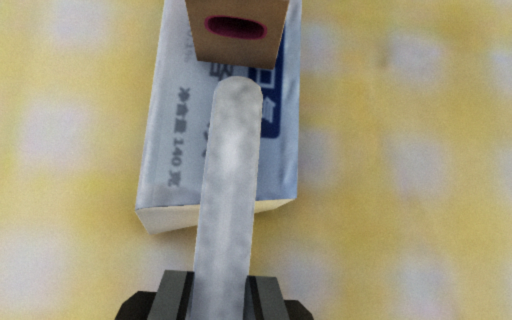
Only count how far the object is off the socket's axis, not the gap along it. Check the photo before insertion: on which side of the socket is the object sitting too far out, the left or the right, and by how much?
The right, 3.2 mm
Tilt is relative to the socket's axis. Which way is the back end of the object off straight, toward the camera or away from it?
Toward the camera, by 3°.
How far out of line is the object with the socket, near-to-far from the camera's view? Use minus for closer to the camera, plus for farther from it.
+6.1 mm
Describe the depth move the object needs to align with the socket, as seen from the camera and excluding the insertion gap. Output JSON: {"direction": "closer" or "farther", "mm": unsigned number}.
{"direction": "closer", "mm": 6.1}
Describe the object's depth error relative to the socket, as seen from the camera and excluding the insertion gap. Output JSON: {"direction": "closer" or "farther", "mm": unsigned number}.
{"direction": "farther", "mm": 6.1}
